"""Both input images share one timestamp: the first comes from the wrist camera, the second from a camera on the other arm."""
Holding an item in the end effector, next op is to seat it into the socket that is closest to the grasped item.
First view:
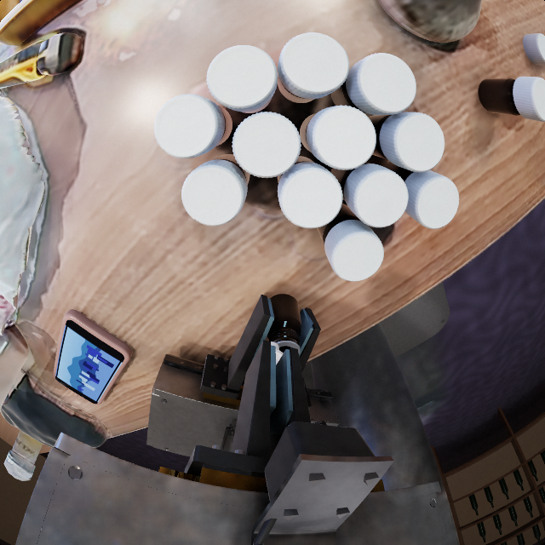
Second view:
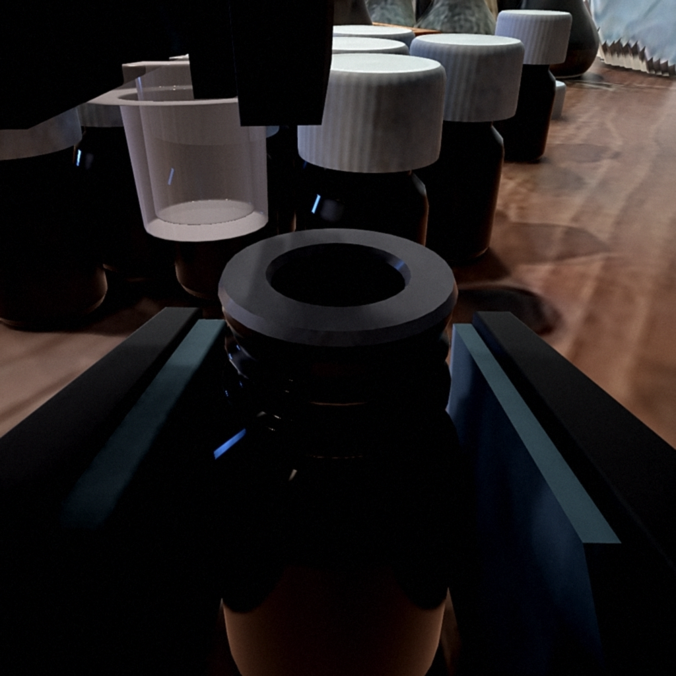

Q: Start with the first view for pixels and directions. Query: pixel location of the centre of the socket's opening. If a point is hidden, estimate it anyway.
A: (285, 352)
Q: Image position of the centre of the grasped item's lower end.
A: (270, 347)
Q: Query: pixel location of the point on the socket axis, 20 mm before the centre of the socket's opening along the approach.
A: (286, 378)
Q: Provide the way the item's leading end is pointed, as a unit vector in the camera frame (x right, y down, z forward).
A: [-0.02, -0.44, 0.90]
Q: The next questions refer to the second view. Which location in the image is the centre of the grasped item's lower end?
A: (207, 223)
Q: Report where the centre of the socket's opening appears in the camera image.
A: (338, 272)
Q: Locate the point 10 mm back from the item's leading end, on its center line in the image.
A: (193, 93)
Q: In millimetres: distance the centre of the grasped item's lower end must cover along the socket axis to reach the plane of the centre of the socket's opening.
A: 2.6 mm
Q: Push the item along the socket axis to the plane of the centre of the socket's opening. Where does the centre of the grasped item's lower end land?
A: (210, 252)
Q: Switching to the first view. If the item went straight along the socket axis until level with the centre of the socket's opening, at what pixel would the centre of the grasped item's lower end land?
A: (270, 344)
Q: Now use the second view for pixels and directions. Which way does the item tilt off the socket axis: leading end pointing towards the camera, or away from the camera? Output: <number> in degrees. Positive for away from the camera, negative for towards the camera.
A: -5
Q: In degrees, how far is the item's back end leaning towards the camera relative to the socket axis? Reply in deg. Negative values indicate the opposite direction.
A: -5
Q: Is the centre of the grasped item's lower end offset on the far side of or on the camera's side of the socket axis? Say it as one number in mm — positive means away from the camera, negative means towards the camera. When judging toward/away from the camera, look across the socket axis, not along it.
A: 4.6
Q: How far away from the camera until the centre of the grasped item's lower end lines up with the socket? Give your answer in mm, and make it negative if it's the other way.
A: -4.6
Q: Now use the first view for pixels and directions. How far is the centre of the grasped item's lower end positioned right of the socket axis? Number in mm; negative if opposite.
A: -8.6
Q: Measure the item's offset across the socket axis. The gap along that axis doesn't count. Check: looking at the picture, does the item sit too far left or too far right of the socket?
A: Too far left
